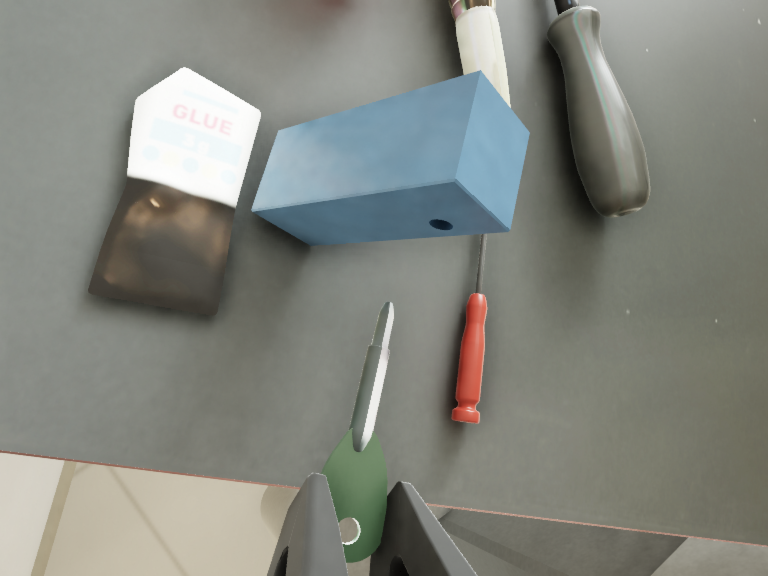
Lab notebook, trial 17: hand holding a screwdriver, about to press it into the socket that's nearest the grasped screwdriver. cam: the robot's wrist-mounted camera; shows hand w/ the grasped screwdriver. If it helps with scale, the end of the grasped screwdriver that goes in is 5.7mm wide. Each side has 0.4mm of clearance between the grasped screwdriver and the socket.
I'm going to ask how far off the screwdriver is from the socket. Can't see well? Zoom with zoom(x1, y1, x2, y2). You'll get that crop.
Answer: zoom(260, 200, 550, 490)
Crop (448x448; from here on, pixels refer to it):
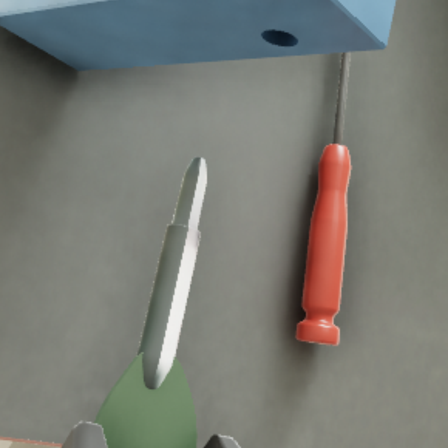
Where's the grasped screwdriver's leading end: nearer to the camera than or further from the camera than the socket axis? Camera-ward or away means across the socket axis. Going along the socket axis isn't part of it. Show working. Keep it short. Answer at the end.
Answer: Leading end at (199, 158), socket at (279, 38)
Gap along the axis ≈ 23.6 mm
Pushed straight in, it lands at (231, 31)
Its miss has a component of 4.1 px further from the camera
Scale that way ≈ 2.28 px/mm
Offset = 4.1 / 2.28 = 1.8 mm
Final answer: Further
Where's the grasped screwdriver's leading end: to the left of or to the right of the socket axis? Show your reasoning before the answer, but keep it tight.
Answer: Leading end at (199, 158), socket at (279, 38)
Gap along the axis ≈ 23.6 mm
Pushed straight in, it lands at (231, 31)
Its miss has a component of 48.1 px to the left
Scale that way ≈ 5.78 px/mm
Offset = 48.1 / 5.78 = 8.3 mm
Final answer: Left
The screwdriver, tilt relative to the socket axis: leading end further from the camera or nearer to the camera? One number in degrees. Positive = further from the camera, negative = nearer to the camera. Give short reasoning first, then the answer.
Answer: If it were straight, the screwdriver would be seen about 76° from end-on
It's seen about 70° from end-on
Its rear end leans 76 - 70 = 6° nearer to the camera, so its leading end points further from the camera
Final answer: 6
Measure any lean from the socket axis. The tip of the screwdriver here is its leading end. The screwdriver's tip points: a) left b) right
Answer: a
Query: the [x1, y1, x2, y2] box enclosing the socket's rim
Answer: [261, 29, 298, 46]
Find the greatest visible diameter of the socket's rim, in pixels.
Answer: 38 px
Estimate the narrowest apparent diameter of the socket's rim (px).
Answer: 15 px
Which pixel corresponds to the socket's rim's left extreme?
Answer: (261, 33)
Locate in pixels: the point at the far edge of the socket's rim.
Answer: (277, 45)
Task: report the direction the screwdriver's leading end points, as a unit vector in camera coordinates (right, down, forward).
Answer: [0.21, -0.91, 0.36]
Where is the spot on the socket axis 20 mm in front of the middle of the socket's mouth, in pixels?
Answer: (253, 147)
